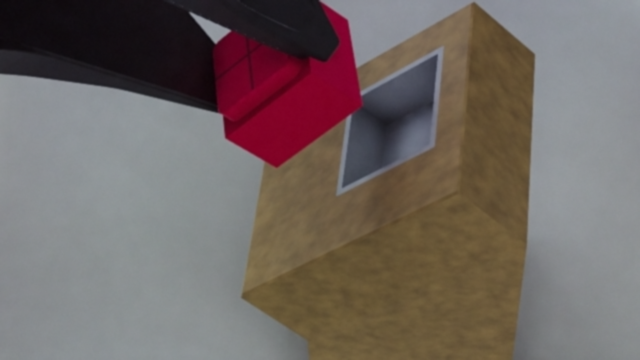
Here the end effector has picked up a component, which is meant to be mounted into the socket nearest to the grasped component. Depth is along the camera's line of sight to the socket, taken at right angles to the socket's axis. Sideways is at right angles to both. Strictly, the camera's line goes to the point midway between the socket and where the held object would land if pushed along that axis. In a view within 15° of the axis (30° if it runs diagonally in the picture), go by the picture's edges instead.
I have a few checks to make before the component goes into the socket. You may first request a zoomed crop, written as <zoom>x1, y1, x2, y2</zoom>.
<zoom>180, 0, 540, 360</zoom>
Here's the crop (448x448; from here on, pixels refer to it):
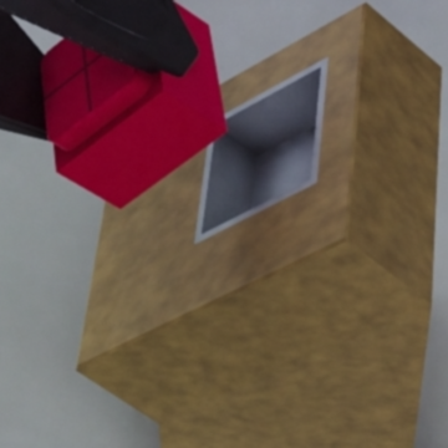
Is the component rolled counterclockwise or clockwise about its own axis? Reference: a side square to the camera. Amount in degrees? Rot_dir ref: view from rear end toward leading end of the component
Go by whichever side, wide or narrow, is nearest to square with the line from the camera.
Clockwise, 34°
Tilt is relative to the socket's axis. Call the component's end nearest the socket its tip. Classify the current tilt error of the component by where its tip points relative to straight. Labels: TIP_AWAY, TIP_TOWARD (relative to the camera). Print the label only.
TIP_AWAY
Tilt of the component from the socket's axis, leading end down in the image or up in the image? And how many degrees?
Up, 4°
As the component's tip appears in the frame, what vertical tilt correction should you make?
Tip tilted down
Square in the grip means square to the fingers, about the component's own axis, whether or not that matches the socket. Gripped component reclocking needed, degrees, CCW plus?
-10°
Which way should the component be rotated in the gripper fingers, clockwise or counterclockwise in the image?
Clockwise
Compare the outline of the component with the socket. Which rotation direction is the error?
Counterclockwise
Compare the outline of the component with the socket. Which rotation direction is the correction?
Clockwise
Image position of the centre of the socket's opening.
(261,150)
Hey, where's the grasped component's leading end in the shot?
(165,116)
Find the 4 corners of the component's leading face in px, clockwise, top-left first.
(107,102), (209,24), (228,132), (120,210)
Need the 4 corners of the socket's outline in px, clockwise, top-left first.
(215,124), (321,66), (310,179), (201,234)
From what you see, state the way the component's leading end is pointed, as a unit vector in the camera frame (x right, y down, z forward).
[0.69, 0.40, 0.60]
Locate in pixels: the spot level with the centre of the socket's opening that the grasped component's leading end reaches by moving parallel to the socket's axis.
(247,178)
